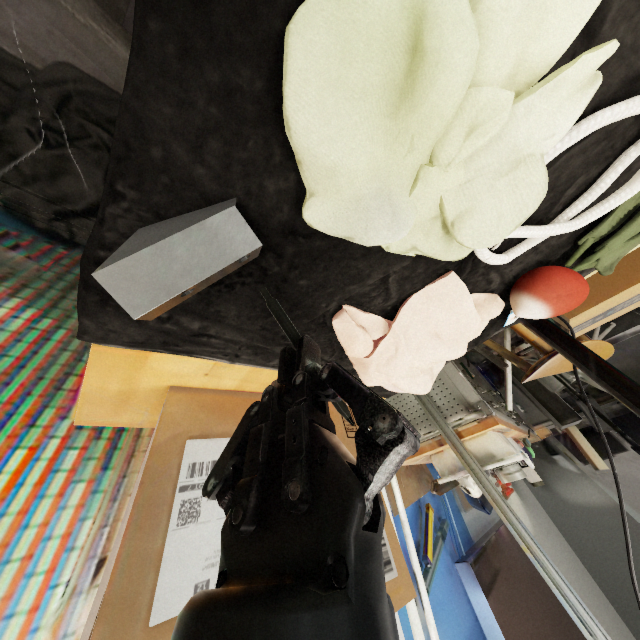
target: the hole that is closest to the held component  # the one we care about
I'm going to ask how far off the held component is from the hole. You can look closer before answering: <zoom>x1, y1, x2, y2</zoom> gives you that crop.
<zoom>210, 230, 310, 330</zoom>
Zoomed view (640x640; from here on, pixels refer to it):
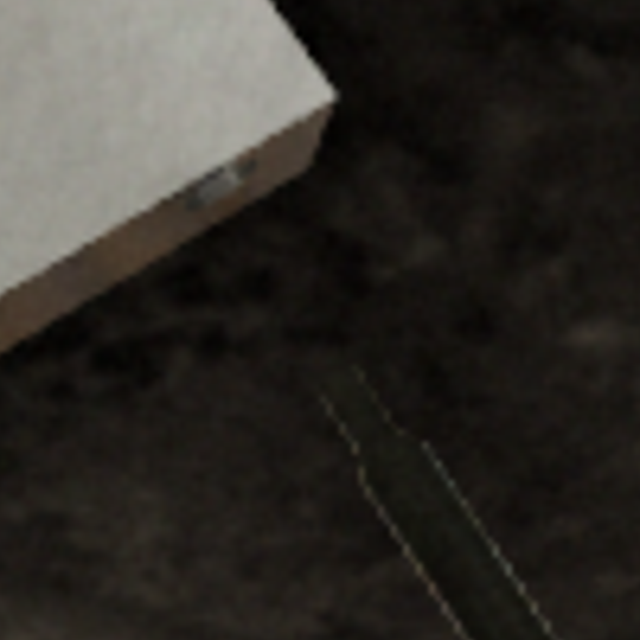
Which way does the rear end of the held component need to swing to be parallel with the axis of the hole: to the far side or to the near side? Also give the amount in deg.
8° to the far side
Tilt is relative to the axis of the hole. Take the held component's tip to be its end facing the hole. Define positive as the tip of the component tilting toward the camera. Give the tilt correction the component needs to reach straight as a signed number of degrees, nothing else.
8
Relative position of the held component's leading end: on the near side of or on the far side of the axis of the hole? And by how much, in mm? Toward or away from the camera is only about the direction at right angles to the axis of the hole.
Can't tell exactly from this view: probably between 3.0 mm to the near side and 12.0 mm to the far side. A closer look or another angle would help.
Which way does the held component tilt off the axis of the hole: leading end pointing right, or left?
Right
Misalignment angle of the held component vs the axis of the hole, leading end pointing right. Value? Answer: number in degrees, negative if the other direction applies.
3
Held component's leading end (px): [336, 379]
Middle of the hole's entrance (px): [222, 185]
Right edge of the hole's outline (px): [258, 161]
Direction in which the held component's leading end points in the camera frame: [-0.55, -0.83, -0.07]
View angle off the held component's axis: 78°
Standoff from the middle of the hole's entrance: 27.1 mm
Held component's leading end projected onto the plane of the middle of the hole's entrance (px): [204, 203]
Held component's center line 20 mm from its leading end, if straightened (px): [427, 501]
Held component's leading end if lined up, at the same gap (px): [355, 364]
